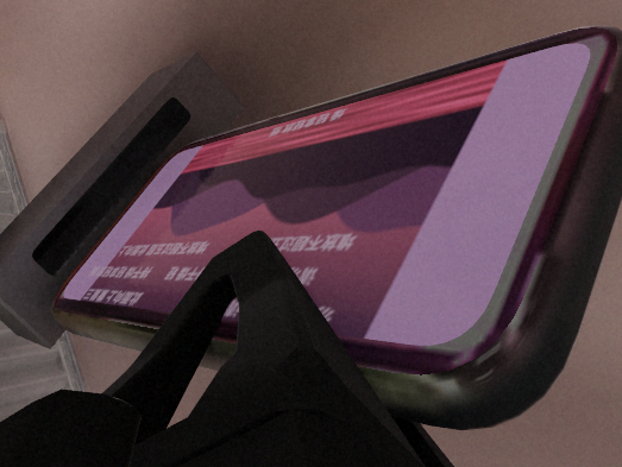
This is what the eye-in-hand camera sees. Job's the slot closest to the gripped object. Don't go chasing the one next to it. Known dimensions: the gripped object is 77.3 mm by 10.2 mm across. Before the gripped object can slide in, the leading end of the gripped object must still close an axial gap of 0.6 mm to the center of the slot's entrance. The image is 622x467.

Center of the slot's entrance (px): (117, 179)
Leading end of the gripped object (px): (122, 231)
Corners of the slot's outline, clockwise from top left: (172, 94), (192, 116), (54, 279), (28, 255)
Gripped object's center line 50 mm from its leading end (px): (195, 224)
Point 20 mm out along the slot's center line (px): (141, 174)
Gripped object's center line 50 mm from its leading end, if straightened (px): (192, 227)
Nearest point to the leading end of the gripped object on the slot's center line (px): (118, 179)
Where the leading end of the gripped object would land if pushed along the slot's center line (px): (121, 231)
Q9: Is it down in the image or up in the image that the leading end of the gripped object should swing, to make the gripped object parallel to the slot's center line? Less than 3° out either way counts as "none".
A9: none
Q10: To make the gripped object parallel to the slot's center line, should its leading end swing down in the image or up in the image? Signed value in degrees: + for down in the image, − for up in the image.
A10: -1
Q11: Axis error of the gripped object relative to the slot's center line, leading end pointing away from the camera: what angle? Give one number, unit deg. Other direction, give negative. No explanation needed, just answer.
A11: -1
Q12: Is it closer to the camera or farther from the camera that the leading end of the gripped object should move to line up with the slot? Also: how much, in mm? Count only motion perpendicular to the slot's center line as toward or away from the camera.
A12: Farther, 1 mm
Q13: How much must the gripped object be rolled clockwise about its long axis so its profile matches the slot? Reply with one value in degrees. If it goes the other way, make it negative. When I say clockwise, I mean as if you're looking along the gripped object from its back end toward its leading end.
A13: 0
